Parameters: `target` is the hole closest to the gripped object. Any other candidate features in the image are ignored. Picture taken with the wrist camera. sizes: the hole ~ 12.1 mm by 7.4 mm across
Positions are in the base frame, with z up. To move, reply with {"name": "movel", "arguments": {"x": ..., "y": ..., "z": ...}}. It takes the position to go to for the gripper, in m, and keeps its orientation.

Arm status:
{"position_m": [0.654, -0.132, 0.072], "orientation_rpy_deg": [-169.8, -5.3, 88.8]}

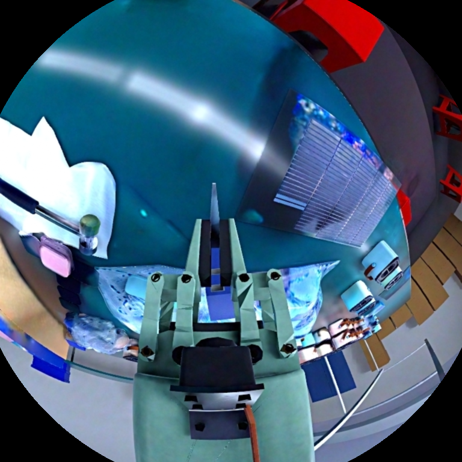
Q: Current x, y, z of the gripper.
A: [0.654, -0.132, 0.072]
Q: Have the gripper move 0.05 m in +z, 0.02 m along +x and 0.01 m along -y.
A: {"name": "movel", "arguments": {"x": 0.674, "y": -0.142, "z": 0.122}}
